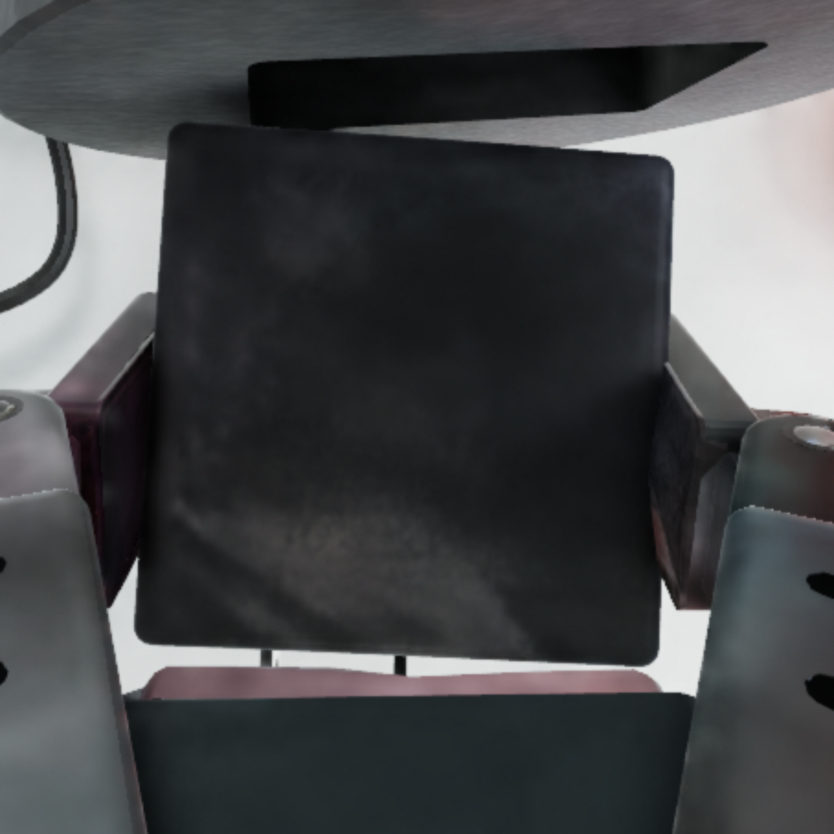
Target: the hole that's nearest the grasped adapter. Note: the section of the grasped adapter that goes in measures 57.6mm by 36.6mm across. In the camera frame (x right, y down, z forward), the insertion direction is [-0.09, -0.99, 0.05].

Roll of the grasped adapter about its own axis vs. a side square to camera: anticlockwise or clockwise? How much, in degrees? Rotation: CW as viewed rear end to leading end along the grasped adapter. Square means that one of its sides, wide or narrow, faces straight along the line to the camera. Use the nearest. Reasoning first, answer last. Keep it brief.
Across its leading end, its midline runs from [201, 141] to [638, 175]
Square to the camera, that would run from [202, 142] to [639, 175]
So it's rolled about 1° clockwise
=> 1° clockwise
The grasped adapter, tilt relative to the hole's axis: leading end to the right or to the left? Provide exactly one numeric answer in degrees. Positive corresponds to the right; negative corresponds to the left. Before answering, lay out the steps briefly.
Leading end at [422, 159]
50 mm back along its center line: [394, 553]
If it were straight, that would be at [459, 551]
The difference has a component of 64.3 px to the left
At about 7.94 px/mm, that's 64.3 / 7.94 = 8.1 mm
Its rear end leans asin(8.1 / 50) = 9° that way, so its leading end points to the right
=> 9
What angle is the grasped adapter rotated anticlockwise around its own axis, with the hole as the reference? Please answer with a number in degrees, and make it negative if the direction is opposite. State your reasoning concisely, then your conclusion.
Across its leading end, its midline runs from [201, 141] to [638, 175]
Matched to the hole, that would run from [197, 136] to [627, 179]
So it's rolled about 8° anticlockwise
=> 8
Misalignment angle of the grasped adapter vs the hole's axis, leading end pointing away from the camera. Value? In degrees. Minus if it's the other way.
1
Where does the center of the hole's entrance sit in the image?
[486, 92]
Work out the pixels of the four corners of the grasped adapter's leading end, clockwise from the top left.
[167, 112], [681, 153], [606, 192], [225, 163]
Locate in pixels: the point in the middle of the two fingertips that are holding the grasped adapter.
[410, 363]
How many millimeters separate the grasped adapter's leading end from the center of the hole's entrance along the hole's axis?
7.5 mm
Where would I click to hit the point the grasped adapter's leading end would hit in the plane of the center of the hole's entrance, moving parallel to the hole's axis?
[417, 102]
